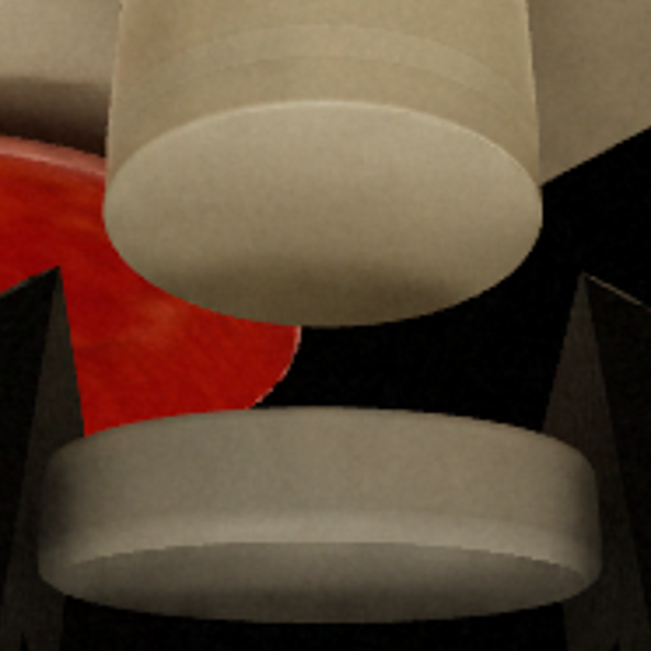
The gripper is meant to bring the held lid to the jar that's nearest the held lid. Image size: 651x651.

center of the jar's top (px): [322, 230]
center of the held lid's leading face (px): [318, 477]
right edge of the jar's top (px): [543, 232]
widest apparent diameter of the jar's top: 438 px
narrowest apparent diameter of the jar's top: 220 px
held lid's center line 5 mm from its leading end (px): [318, 539]
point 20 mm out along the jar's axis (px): [320, 443]
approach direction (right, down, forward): [0.01, -0.81, 0.58]
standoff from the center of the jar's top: 21.7 mm
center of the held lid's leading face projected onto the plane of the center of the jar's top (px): [320, 247]
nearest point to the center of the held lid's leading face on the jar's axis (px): [320, 463]
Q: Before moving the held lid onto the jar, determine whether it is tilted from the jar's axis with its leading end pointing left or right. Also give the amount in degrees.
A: 0°
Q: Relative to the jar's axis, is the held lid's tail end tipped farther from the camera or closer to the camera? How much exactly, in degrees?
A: farther, 9°
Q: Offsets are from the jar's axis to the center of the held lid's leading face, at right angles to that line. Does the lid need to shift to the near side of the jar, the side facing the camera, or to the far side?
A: near
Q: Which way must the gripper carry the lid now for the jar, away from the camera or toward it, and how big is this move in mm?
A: Toward the camera, 3.1 mm.
